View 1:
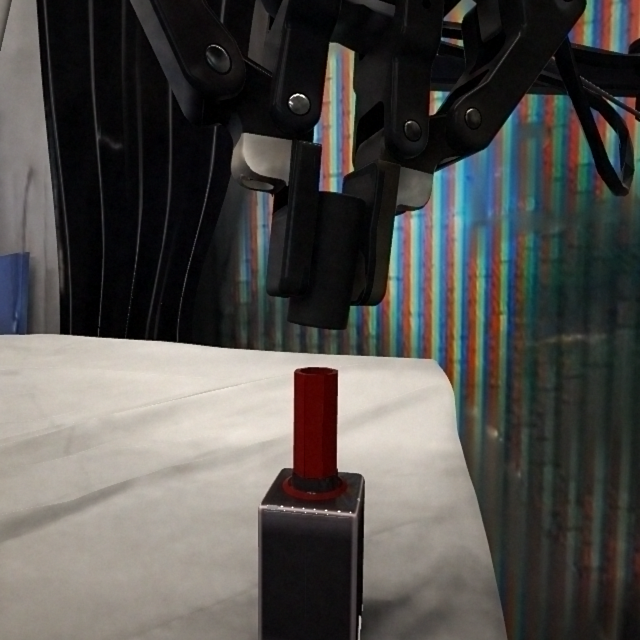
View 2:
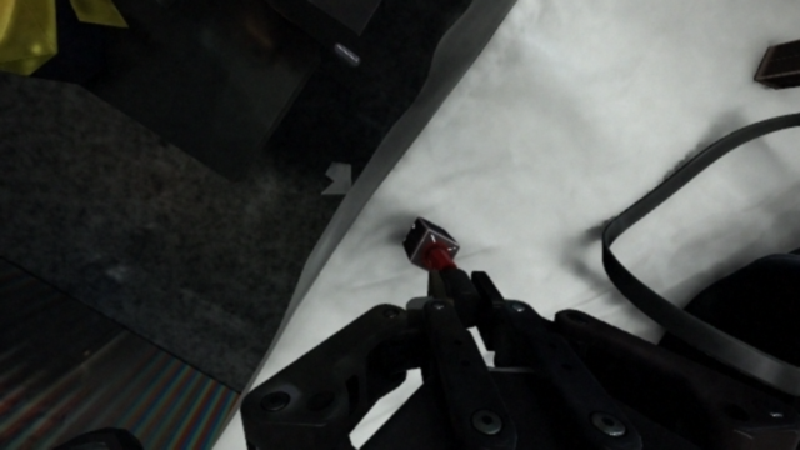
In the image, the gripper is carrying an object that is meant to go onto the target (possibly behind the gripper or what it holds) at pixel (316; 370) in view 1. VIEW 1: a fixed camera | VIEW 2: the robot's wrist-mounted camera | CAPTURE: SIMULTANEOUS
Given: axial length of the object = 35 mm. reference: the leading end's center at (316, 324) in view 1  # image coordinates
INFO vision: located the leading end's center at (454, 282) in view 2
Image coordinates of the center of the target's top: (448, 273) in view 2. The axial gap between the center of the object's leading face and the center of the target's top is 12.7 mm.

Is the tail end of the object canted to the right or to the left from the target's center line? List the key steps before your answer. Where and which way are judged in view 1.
Leading end at (316, 324)
30 mm back along its center line: (332, 215)
If it were straight, that would be at (316, 214)
The difference has a component of 16.5 px to the right
At about 3.7 px/mm, that's 16.5 / 3.7 = 4.5 mm
Its tail end leans asin(4.5 / 30) = 9° that way, so its leading end points to the left
Answer: right
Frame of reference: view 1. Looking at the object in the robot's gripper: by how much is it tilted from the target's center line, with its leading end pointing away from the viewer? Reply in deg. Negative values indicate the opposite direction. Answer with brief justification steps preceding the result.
If it were straight, the object would be seen about 85° from end-on
It's seen about 84° from end-on
Its tail end leans 85 - 84 = 1° toward the viewer, so its leading end points away from the viewer
Answer: 1
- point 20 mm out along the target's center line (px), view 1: (316, 298)
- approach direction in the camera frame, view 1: [0.00, 1.00, 0.08]
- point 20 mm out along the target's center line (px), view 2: (458, 287)
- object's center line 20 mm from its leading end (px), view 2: (460, 297)
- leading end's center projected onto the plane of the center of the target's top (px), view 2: (447, 273)
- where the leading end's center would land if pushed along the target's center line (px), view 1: (316, 370)
